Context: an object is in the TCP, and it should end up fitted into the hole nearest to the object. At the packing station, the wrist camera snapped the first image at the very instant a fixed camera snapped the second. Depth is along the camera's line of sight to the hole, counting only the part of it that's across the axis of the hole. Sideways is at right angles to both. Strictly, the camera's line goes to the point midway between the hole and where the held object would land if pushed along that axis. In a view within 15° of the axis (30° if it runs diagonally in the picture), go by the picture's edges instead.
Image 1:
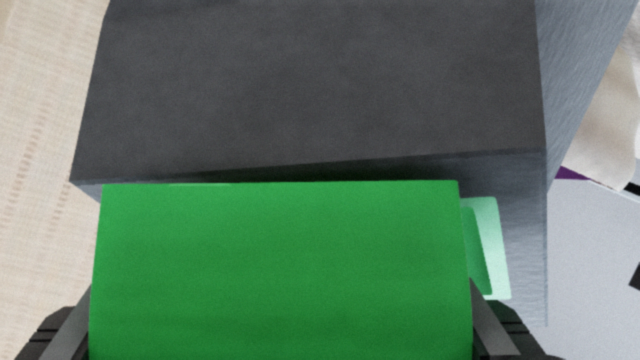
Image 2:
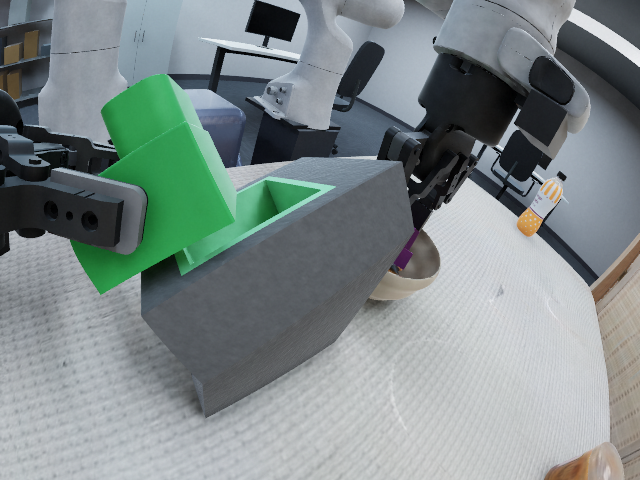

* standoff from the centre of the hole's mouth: 7.0 mm
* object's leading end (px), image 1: (283, 248)
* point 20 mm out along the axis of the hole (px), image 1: (350, 342)
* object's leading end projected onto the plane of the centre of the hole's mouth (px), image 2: (183, 247)
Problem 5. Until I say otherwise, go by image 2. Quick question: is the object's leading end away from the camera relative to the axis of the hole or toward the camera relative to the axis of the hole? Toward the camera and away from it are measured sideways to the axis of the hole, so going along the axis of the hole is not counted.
toward
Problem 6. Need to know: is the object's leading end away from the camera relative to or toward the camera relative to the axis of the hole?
toward
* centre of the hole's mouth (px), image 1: (353, 262)
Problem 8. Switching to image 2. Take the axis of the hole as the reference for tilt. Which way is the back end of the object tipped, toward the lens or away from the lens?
Away from the lens
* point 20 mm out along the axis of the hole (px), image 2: (220, 175)
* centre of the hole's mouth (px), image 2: (236, 211)
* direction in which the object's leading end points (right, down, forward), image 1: [-0.03, -0.89, 0.45]
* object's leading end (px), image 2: (175, 234)
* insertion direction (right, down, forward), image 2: [0.29, 0.83, 0.47]
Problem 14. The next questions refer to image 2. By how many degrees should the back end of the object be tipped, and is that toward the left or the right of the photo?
2°, toward the right.
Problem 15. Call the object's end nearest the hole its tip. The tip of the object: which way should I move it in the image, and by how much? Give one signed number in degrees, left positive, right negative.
2°
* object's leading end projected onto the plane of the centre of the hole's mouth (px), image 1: (285, 217)
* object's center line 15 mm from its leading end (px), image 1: (283, 316)
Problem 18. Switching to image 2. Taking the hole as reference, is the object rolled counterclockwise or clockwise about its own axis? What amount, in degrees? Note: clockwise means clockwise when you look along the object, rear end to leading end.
clockwise, 17°
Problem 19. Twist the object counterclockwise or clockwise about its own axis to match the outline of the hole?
counterclockwise
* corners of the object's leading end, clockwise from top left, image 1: (98, 183), (458, 179), (410, 292), (158, 296)
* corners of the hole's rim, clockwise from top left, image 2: (174, 228), (265, 179), (322, 189), (190, 265)
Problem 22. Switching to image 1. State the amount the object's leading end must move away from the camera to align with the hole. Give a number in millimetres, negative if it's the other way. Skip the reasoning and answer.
+28.4
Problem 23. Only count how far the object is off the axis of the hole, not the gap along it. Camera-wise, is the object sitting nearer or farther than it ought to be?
nearer
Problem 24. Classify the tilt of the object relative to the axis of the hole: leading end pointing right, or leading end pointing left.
left
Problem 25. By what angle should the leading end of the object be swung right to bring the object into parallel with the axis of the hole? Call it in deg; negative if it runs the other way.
+4
